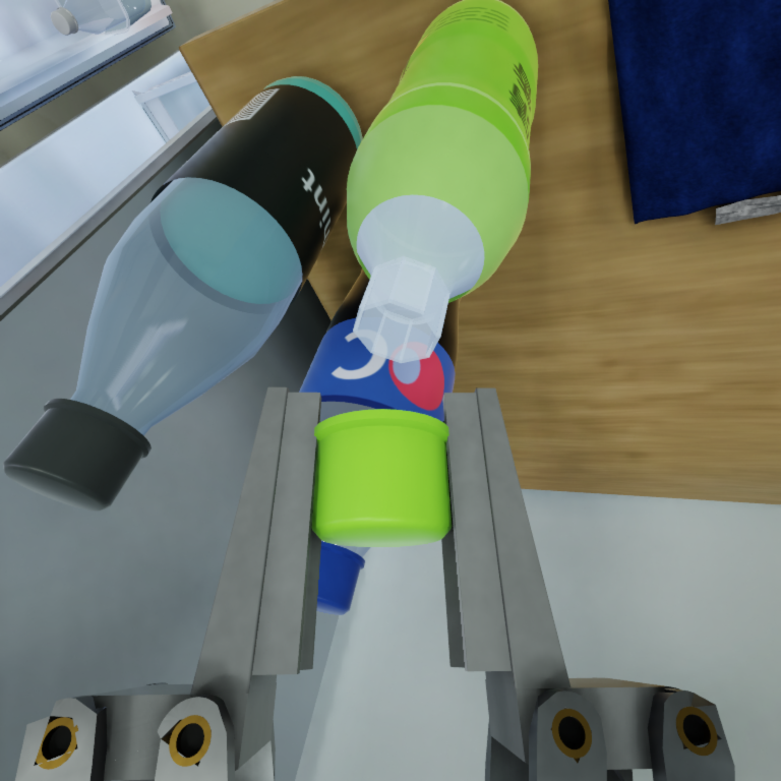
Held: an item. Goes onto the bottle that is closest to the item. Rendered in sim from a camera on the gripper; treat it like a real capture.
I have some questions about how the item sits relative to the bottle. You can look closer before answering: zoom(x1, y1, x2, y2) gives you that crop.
zoom(260, 270, 620, 630)
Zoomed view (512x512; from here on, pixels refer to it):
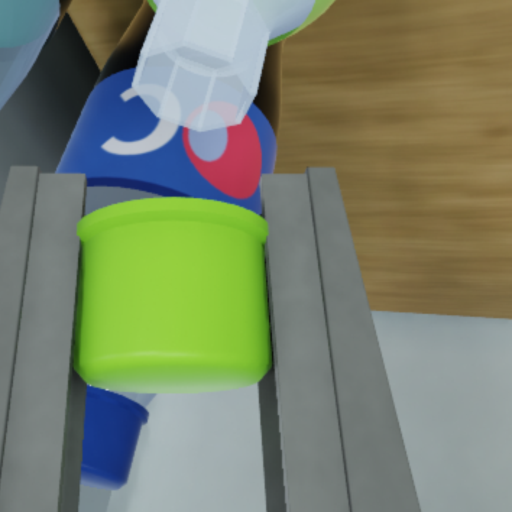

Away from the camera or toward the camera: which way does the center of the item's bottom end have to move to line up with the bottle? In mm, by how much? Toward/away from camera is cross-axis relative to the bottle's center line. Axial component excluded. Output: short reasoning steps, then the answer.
Leading end at (172, 238), bottle at (192, 90)
Gap along the axis ≈ 38.2 mm
Pushed straight on, it lands at (216, 78)
Its miss has a component of 17.7 px toward the camera
Scale that way ≈ 3.36 px/mm
Offset = 17.7 / 3.36 = 5.3 mm
Answer: 5.3 mm away

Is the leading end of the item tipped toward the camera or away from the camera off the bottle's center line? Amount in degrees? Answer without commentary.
7 degrees toward

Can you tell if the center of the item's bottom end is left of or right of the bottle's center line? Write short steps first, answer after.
Leading end at (172, 238), bottle at (192, 90)
Gap along the axis ≈ 38.2 mm
Pushed straight on, it lands at (216, 78)
Its miss has a component of 20.1 px right
Scale that way ≈ 4.83 px/mm
Offset = 20.1 / 4.83 = 4.2 mm
Answer: right

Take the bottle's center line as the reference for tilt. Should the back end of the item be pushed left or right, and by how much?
Left, 15°

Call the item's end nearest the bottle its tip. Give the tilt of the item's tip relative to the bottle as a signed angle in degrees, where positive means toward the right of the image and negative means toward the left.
-15°

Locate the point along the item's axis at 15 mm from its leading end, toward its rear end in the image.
(172, 328)

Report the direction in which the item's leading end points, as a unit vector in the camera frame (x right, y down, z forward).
[-0.01, -0.89, 0.46]

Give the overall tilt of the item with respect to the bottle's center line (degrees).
16
